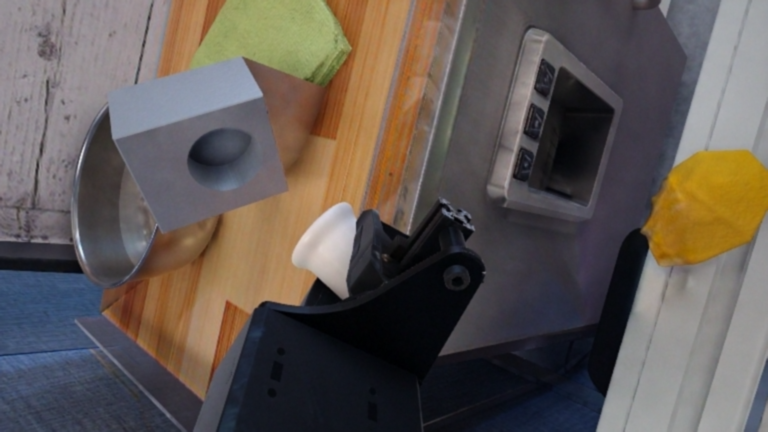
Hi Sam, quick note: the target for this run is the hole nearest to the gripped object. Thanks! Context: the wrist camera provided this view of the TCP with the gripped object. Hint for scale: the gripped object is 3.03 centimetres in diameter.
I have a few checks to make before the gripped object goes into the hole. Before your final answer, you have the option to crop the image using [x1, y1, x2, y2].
[140, 30, 400, 290]
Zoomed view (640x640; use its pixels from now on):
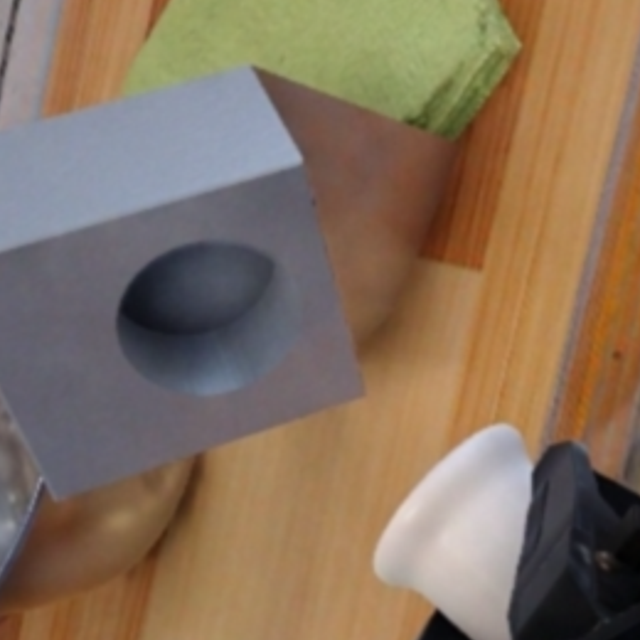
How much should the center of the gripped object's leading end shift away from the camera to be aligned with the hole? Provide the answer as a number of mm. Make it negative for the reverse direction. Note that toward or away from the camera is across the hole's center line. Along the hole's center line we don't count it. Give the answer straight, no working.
-9
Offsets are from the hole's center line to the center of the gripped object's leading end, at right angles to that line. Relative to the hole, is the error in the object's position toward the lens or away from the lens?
Away from the lens
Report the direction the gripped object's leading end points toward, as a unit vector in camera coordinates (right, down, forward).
[-0.75, -0.64, 0.20]
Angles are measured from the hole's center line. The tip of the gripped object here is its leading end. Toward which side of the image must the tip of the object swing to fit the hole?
Right
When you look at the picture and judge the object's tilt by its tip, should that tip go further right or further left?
The tip should go further right.
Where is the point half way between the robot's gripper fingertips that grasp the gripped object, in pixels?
[552, 579]
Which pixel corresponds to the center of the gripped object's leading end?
[441, 497]
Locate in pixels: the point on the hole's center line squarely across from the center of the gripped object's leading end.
[286, 515]
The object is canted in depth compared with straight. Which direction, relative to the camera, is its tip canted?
Toward the camera
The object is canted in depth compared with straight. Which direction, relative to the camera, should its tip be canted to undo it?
Away from the camera
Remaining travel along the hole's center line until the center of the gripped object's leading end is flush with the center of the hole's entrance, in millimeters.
53 mm
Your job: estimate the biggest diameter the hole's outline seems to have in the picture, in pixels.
187 px
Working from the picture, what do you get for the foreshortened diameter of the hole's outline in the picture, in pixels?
153 px
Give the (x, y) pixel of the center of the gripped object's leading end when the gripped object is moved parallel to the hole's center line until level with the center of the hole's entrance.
[346, 313]
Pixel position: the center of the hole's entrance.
[211, 320]
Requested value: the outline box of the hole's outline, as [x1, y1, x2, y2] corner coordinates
[116, 240, 301, 394]
